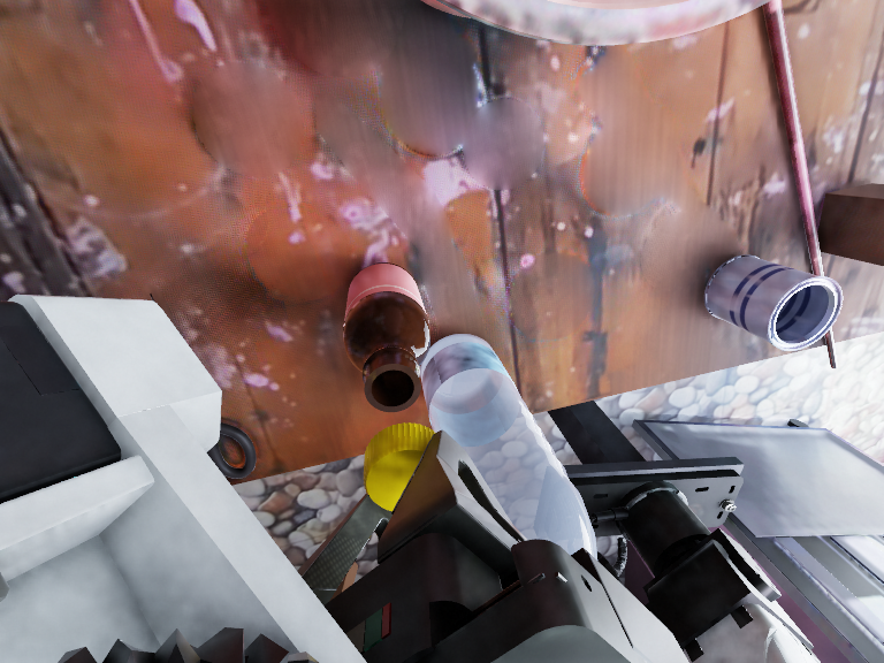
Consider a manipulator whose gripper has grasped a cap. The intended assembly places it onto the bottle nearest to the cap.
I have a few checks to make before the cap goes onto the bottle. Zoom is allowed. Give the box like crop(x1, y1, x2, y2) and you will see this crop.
crop(280, 330, 460, 510)
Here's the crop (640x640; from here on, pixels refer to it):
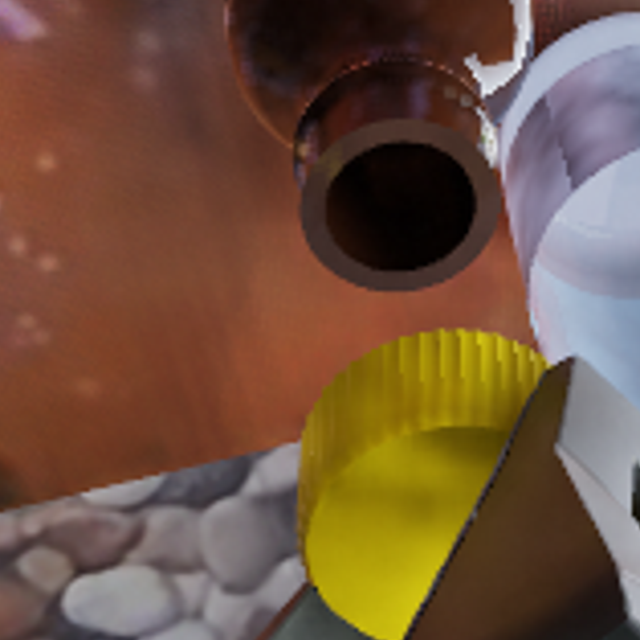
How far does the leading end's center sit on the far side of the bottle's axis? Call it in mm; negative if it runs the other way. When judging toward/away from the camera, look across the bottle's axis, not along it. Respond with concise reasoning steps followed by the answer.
Leading end at (445, 448), bottle at (400, 207)
Gap along the axis ≈ 33.5 mm
Pushed straight on, it lands at (425, 273)
Its miss has a component of 68.4 px further from the camera
Scale that way ≈ 6.7 px/mm
Offset = 68.4 / 6.7 = 10.2 mm
Answer: 10.2
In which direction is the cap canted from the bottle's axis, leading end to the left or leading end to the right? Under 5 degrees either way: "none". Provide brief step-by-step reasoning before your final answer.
Leading end at (445, 448)
10 mm back along its center line: (450, 513)
If it were straight, that would be at (453, 513)
The difference has a component of 2.8 px to the left
At about 9.8 px/mm, that's 2.8 / 9.8 = 0.3 mm
Its tail end leans asin(0.3 / 10) = 2° that way, so its leading end points to the right
Answer: none
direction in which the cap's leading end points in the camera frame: [-0.13, -0.40, 0.91]
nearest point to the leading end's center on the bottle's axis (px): (417, 374)
